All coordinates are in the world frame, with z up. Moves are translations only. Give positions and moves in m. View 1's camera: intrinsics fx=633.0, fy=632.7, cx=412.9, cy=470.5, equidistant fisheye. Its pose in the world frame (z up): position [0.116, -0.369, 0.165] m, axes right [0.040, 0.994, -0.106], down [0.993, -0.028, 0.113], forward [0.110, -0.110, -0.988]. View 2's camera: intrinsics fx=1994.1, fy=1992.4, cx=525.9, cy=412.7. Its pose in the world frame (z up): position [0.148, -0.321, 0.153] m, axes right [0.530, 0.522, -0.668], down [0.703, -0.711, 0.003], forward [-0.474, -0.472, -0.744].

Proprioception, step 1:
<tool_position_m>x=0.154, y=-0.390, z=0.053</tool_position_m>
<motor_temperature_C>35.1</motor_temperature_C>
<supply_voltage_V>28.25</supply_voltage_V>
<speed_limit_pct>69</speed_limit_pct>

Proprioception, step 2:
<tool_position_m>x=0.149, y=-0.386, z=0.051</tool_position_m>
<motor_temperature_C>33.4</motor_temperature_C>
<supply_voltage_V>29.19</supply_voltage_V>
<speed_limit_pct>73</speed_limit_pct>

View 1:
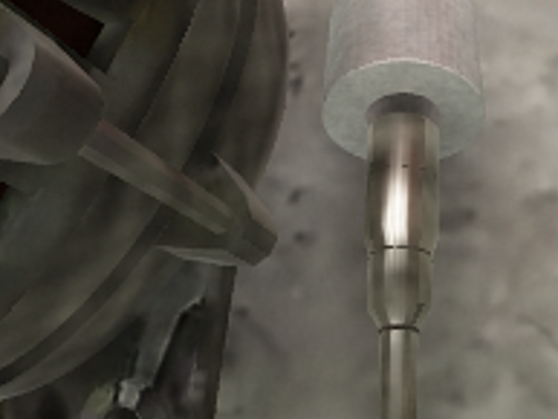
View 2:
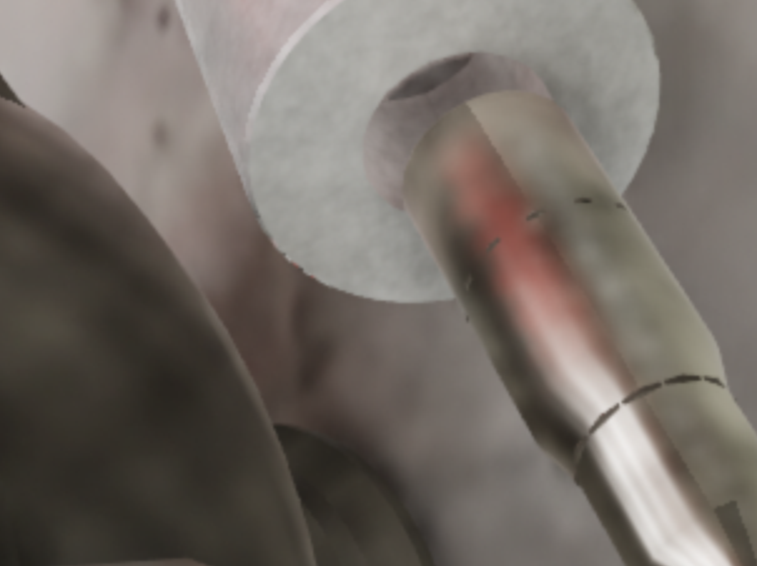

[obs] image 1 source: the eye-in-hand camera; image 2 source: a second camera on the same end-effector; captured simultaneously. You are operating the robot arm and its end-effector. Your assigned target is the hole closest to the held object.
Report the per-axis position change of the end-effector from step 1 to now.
x=-0.005, y=0.004, z=-0.002
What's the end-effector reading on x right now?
0.149
